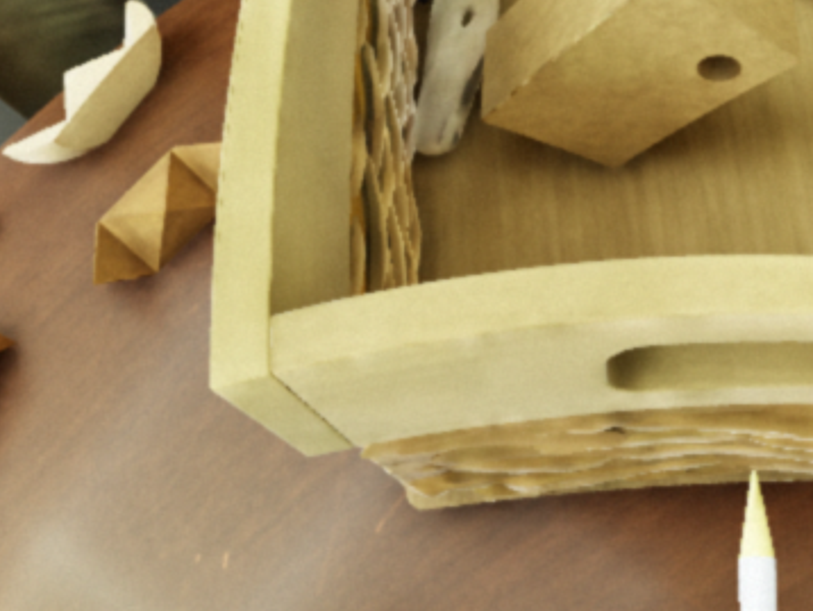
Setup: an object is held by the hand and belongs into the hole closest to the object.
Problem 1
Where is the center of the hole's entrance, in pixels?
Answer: (719, 68)

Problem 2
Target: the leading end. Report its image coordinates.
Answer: (753, 470)

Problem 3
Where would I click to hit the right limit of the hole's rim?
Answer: (742, 67)

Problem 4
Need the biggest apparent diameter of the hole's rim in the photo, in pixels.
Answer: 46 px

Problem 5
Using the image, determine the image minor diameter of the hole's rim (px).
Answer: 26 px

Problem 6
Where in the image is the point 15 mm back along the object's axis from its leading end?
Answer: (756, 540)

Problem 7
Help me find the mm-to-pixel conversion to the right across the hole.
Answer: 4.2

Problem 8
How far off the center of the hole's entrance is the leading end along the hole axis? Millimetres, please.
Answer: 111 mm

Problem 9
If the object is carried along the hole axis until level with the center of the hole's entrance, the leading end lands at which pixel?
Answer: (726, 69)

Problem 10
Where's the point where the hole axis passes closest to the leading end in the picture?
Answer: (745, 470)

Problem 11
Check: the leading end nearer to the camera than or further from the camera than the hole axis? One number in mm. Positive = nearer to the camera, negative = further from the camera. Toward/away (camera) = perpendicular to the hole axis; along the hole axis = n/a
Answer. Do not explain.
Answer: 0

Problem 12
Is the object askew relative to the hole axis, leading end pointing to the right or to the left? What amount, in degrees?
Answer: 0°
